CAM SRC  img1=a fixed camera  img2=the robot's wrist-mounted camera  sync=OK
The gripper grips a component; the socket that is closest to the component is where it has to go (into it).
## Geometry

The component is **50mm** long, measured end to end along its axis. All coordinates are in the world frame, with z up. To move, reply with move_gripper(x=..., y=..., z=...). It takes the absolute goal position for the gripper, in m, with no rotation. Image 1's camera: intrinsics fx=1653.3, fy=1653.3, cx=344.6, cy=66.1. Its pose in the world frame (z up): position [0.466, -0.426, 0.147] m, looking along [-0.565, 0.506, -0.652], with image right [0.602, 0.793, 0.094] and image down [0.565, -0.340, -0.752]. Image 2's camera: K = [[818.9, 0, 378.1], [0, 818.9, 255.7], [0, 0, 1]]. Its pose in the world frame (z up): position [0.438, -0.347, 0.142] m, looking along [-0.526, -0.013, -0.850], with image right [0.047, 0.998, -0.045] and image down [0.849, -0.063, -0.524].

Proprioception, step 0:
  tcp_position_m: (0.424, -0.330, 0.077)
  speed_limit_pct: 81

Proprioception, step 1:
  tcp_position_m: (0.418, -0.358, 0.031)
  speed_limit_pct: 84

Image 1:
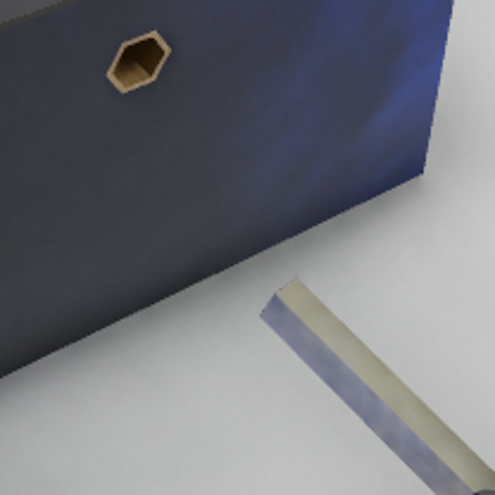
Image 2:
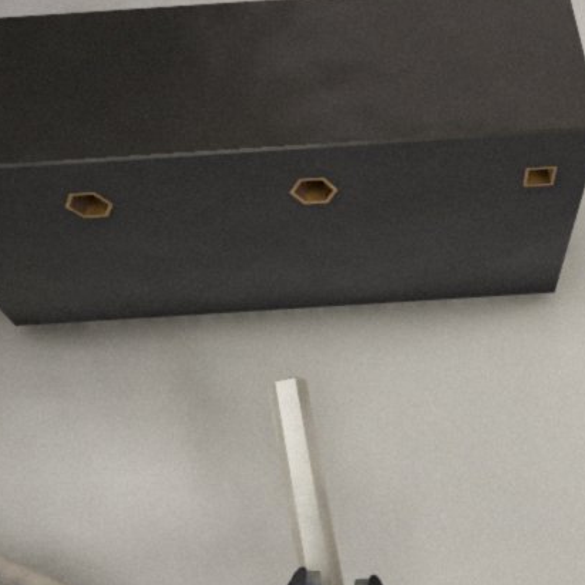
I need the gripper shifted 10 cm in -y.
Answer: move_gripper(x=0.418, y=-0.458, z=0.031)
